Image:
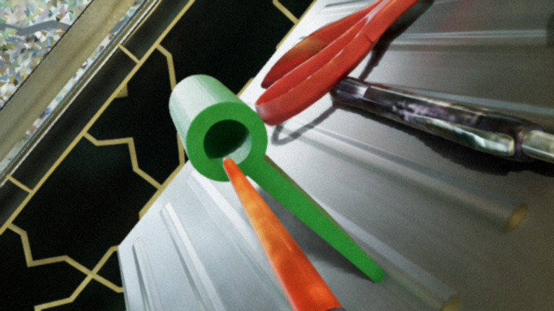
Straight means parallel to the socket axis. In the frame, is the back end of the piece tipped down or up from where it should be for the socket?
down
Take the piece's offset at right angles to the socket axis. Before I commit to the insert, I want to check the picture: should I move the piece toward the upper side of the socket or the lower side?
Move it toward the upper side in the picture.
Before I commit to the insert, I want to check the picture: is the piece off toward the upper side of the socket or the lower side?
It's off toward the lower side in the picture.
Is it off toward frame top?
No
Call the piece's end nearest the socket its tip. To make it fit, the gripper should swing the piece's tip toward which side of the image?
Right
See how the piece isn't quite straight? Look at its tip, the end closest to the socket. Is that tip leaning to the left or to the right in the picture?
Left
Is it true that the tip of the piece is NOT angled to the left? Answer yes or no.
no
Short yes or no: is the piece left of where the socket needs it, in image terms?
Yes
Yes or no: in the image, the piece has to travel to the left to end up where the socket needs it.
No
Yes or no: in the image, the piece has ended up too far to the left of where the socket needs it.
Yes
